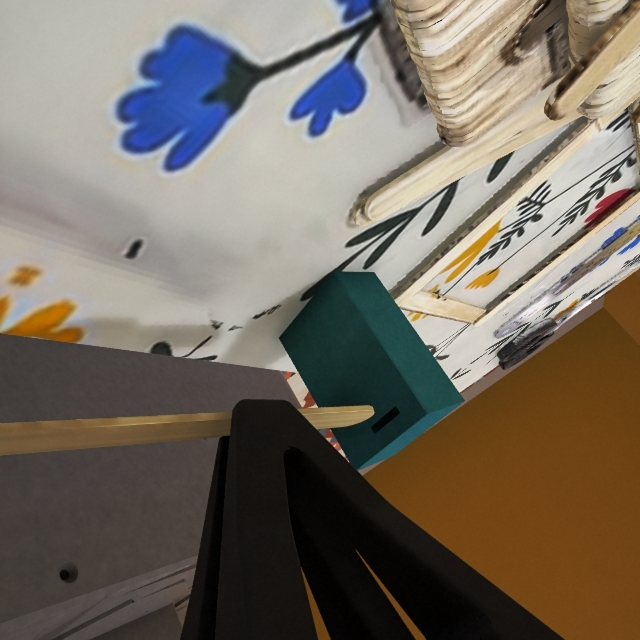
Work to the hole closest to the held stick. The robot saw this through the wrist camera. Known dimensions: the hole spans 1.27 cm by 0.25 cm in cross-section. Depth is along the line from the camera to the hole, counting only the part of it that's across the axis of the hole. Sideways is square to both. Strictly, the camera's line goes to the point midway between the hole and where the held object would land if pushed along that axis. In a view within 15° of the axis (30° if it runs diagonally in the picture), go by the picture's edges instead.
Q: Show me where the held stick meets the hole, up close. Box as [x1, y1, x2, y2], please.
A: [290, 310, 440, 460]
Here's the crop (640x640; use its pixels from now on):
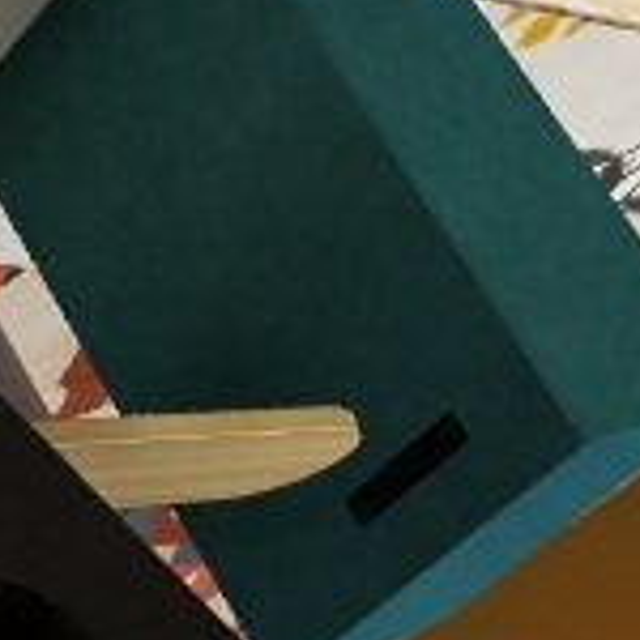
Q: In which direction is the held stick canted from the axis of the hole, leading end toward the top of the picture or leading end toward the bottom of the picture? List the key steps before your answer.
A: Leading end at (333, 449)
10 mm back along its center line: (224, 457)
If it were straight, that would be at (237, 479)
The difference has a component of 25.2 px toward the top of the picture
At about 15.77 px/mm, that's 25.2 / 15.77 = 1.6 mm
Its tail end leans asin(1.6 / 10) = 9° that way, so its leading end points toward the bottom of the picture
Answer: down
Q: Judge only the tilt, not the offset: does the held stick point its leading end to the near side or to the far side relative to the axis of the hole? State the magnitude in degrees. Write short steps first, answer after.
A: Leading end at (333, 449)
10 mm back along its center line: (224, 457)
If it were straight, that would be at (237, 479)
The difference has a component of 7.2 px to the far side
At about 11.32 px/mm, that's 7.2 / 11.32 = 0.6 mm
Its tail end leans asin(0.6 / 10) = 3° that way, so its leading end points to the near side
Answer: near side, 3°
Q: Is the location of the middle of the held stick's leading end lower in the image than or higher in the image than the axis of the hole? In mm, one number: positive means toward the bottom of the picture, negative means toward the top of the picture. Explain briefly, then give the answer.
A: Leading end at (333, 449), hole at (405, 470)
Gap along the axis ≈ 9.9 mm
Pushed straight in, it lands at (420, 423)
Its miss has a component of 40.8 px toward the top of the picture
Scale that way ≈ 14.36 px/mm
Offset = 40.8 / 14.36 = 2.8 mm
Answer: -2.8
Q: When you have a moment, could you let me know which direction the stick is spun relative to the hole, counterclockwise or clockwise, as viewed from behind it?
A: Clockwise
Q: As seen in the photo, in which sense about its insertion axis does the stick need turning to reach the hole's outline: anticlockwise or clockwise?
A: anticlockwise
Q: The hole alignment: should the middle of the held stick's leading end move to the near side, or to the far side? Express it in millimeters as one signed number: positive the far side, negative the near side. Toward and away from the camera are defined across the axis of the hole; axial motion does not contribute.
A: 2.7
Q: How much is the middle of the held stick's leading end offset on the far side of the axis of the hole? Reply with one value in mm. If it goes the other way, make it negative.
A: -2.7
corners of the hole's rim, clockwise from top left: (342, 500), (451, 408), (470, 439), (360, 530)
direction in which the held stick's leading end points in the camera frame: [0.77, 0.07, 0.64]
